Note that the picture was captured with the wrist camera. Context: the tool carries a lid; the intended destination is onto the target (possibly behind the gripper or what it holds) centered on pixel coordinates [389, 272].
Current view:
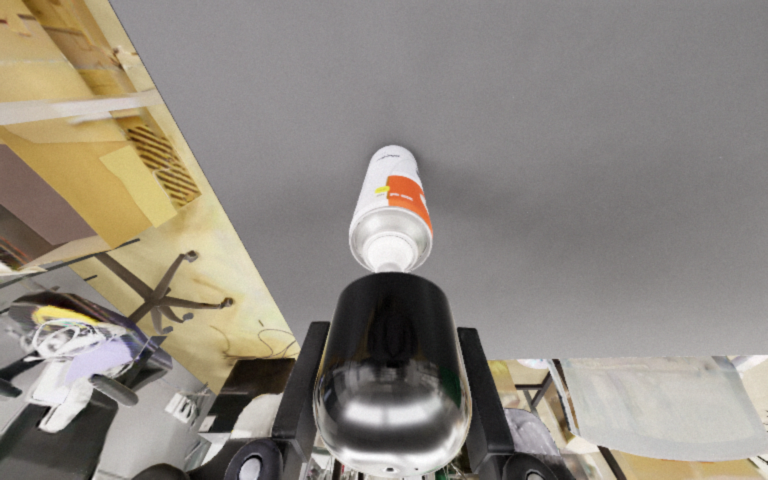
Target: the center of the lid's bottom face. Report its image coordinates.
(392, 313)
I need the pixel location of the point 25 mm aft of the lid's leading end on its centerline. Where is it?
(391, 368)
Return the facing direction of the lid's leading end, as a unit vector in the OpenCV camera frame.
[0.05, -0.57, 0.82]
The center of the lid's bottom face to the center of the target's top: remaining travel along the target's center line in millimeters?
20.9 mm
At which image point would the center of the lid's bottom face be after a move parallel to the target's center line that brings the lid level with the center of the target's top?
(393, 281)
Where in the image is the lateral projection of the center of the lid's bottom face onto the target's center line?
(388, 304)
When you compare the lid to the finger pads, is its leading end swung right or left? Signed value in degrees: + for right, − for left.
0
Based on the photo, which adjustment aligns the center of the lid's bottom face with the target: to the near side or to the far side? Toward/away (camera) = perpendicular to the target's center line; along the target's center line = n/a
near side
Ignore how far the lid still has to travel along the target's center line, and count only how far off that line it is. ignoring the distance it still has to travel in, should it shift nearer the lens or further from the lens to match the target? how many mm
nearer the lens, 6.3 mm
